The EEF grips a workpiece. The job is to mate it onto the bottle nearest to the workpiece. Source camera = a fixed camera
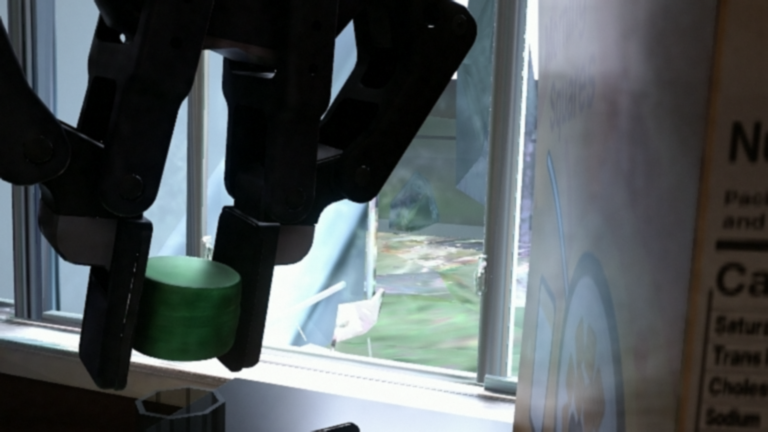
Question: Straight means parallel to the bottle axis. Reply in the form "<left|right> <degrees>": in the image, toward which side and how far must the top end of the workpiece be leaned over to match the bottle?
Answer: left 7
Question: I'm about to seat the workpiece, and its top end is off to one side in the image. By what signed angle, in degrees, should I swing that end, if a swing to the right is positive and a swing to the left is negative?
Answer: -7°
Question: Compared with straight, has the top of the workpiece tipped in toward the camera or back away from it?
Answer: It has tipped 8 degrees in toward the camera.
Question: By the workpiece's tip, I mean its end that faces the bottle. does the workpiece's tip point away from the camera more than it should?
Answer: yes
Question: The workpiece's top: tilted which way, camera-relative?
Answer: Toward the camera.
